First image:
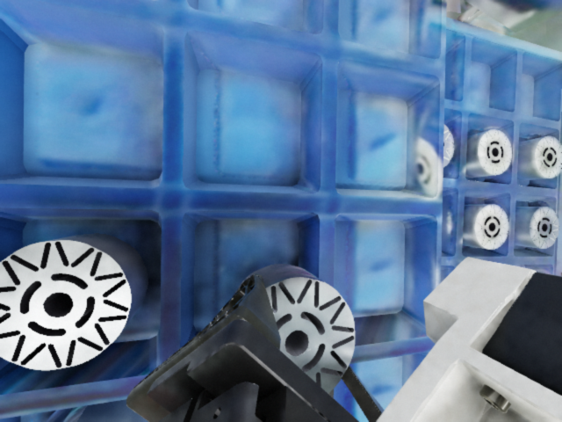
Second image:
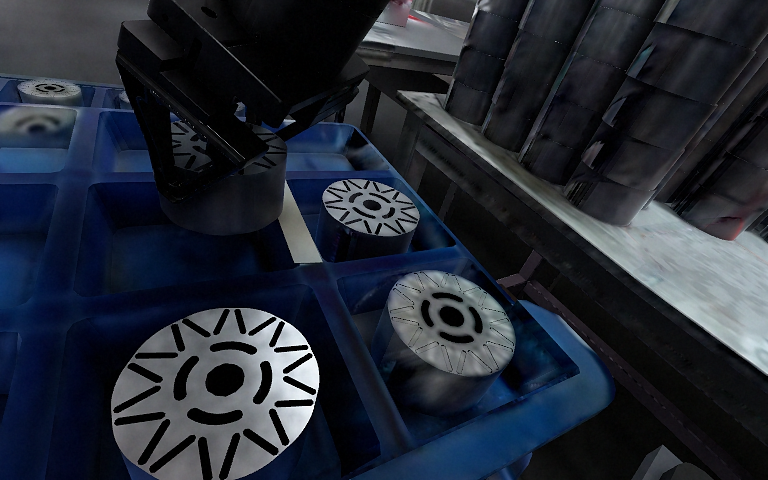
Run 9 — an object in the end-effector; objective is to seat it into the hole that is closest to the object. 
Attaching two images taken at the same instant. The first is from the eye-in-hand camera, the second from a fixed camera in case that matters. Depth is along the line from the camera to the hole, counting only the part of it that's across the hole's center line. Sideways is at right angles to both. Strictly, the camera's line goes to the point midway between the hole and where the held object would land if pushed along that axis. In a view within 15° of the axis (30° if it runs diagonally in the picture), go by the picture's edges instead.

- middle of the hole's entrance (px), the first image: [254, 285]
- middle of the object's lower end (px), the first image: [279, 315]
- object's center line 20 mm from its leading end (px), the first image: [287, 327]
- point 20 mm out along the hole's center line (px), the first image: [259, 294]
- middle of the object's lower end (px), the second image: [225, 199]
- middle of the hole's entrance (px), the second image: [192, 224]
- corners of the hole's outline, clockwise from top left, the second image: [88, 182], [263, 179], [301, 268], [70, 300]
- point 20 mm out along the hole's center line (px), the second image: [190, 196]
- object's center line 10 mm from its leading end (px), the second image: [225, 187]
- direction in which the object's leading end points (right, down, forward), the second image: [-0.23, 0.77, 0.60]
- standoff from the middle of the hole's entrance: 5 mm
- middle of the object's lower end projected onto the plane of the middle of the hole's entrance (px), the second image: [225, 205]
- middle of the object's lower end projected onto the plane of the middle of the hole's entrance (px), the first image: [277, 312]
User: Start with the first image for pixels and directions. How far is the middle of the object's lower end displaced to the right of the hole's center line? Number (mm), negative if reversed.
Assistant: 5
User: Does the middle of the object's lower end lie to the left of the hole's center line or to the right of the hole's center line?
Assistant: right
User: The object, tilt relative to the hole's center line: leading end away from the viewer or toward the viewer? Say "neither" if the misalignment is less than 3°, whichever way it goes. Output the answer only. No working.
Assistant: neither
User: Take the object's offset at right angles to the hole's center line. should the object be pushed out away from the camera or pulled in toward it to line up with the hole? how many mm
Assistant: pulled in toward the camera, 27 mm
